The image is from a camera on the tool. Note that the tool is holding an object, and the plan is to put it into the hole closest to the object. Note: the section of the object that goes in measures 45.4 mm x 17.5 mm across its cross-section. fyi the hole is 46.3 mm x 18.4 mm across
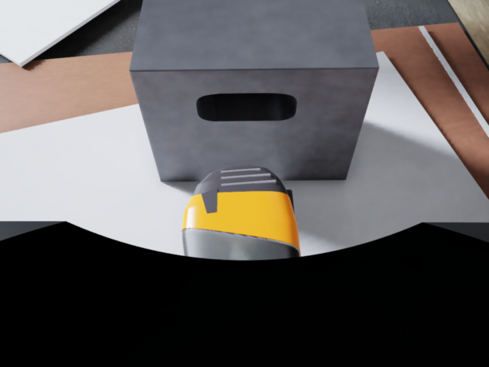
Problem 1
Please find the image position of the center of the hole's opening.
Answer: (246, 107)
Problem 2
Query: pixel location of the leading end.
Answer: (239, 174)
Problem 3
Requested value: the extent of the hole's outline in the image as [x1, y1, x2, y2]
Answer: [196, 93, 296, 121]
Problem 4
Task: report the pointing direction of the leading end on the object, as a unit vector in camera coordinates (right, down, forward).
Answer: [-0.02, -0.81, 0.58]
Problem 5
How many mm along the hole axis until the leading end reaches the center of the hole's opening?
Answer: 35.1 mm
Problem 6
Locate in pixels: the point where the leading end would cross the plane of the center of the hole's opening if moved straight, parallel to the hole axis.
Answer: (239, 113)
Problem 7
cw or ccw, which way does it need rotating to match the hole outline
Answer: cw
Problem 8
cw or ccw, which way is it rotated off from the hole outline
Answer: ccw
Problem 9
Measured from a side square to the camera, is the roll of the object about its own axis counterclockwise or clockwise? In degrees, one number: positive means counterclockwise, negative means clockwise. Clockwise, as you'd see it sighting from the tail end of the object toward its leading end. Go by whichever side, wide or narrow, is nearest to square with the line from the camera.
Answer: 9
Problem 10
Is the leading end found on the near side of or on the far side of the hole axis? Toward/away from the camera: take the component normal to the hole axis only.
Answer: Far side
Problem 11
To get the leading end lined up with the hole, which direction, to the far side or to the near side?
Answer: Near side
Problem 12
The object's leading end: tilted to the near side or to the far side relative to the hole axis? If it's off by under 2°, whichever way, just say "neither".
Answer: neither
